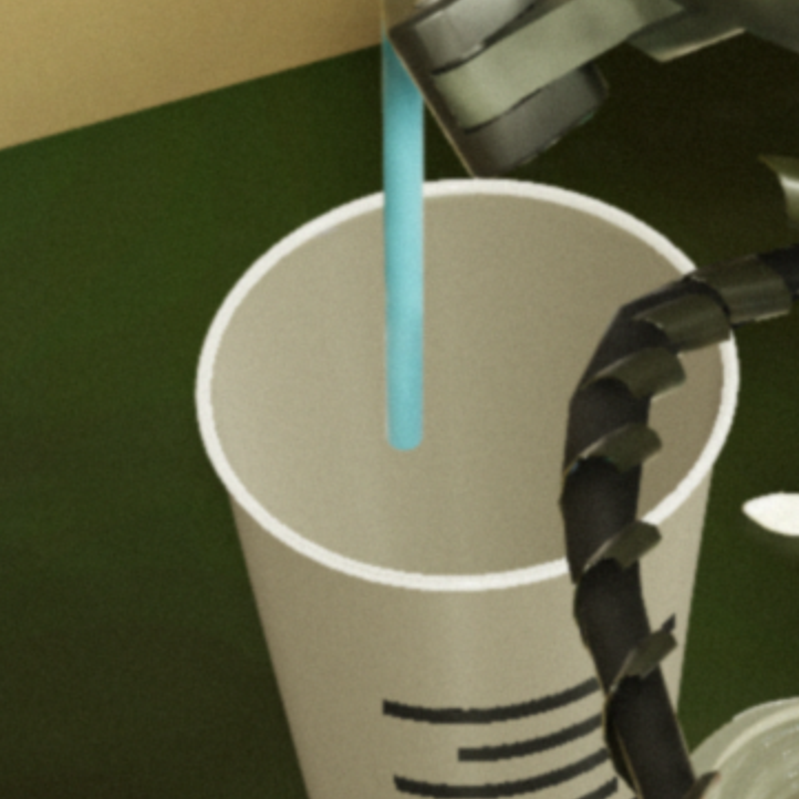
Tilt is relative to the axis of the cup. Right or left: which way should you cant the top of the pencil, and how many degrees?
Left, 3 degrees

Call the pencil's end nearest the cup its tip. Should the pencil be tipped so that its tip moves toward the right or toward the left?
Its tip should move toward the right.

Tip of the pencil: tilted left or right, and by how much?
Left by 3°

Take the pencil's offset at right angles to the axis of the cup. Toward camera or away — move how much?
16.3 mm away from the camera.

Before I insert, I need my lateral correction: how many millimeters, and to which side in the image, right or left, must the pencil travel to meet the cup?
11.8 mm, right

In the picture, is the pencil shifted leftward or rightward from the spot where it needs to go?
It's shifted leftward.
